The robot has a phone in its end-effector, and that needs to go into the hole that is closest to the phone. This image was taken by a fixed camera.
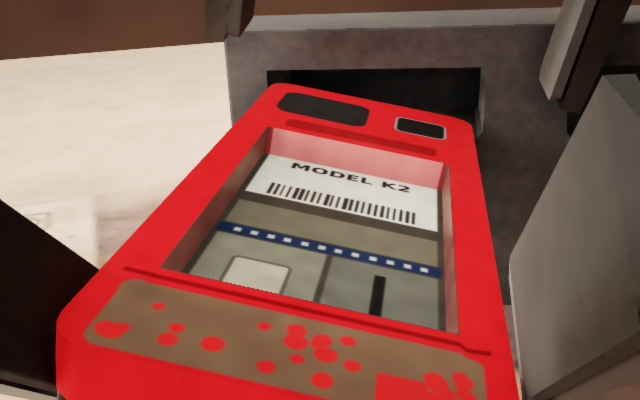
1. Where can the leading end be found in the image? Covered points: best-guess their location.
[367, 125]

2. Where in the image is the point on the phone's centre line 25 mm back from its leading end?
[356, 158]

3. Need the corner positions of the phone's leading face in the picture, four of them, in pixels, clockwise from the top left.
[280, 81], [464, 119], [452, 168], [273, 131]

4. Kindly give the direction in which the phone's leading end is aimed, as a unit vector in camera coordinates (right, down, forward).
[0.14, -0.37, 0.92]

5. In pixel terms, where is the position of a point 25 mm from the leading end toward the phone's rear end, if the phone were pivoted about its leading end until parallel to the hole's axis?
[354, 157]

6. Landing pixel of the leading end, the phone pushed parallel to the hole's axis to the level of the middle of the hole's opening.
[367, 123]

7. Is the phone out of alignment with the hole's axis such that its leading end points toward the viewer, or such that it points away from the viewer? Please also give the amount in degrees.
0°

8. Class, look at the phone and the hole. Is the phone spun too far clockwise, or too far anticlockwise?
clockwise

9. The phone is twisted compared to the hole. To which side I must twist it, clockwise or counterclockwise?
Counterclockwise

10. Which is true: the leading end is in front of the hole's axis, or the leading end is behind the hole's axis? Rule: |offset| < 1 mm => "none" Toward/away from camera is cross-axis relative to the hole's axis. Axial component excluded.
behind

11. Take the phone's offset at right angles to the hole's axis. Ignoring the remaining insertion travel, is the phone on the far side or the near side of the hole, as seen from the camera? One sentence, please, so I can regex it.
It is on the far side.

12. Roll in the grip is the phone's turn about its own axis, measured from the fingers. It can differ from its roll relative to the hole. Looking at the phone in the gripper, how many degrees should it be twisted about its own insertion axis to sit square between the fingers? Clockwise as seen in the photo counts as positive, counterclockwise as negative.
-13°

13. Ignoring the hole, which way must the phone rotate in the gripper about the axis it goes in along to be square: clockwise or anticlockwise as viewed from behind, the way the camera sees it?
anticlockwise

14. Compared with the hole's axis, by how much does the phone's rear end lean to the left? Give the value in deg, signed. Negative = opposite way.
-1

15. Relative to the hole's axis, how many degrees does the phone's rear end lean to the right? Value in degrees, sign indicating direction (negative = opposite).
+1
